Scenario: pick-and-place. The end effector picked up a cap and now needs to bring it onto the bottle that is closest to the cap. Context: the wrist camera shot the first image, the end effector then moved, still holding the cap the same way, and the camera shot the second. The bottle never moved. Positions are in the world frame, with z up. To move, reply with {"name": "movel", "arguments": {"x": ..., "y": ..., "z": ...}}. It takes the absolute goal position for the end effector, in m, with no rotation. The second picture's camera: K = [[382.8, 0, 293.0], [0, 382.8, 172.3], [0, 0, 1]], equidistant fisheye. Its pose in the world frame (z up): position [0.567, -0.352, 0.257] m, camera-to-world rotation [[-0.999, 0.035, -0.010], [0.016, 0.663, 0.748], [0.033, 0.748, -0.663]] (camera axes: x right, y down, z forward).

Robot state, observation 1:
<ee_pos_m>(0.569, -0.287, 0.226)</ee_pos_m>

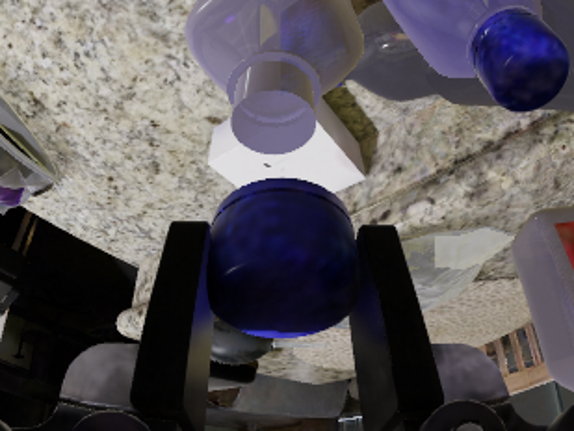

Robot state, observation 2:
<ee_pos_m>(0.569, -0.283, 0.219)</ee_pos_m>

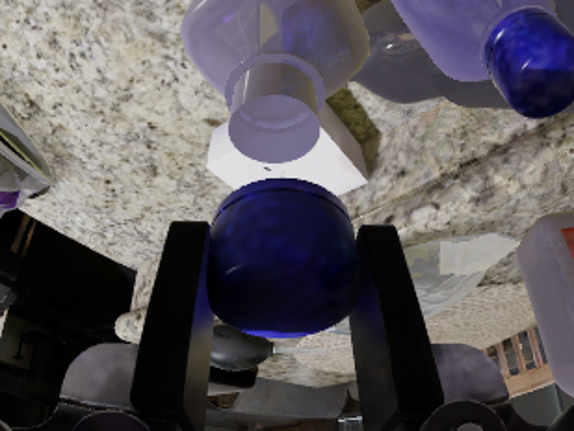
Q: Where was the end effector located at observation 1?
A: (0.569, -0.287, 0.226)

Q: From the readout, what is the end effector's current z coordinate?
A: 0.219
